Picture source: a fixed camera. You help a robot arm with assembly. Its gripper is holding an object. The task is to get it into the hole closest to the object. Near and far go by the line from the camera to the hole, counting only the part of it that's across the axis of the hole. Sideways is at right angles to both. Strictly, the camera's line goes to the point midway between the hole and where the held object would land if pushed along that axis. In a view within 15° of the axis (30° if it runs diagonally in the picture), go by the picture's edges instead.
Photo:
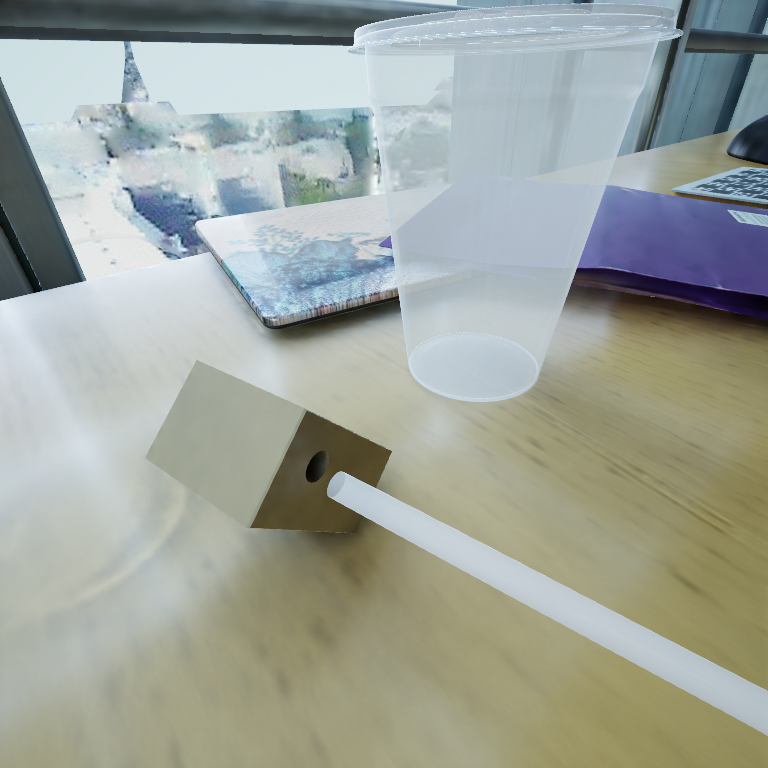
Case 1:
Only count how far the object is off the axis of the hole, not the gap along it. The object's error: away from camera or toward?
Away from the camera.
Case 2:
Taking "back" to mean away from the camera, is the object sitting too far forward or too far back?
too far back
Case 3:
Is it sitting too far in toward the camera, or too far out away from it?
Too far out away from it
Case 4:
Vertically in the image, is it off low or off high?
Low
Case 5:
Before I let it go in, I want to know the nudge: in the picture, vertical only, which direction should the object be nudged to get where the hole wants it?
Up
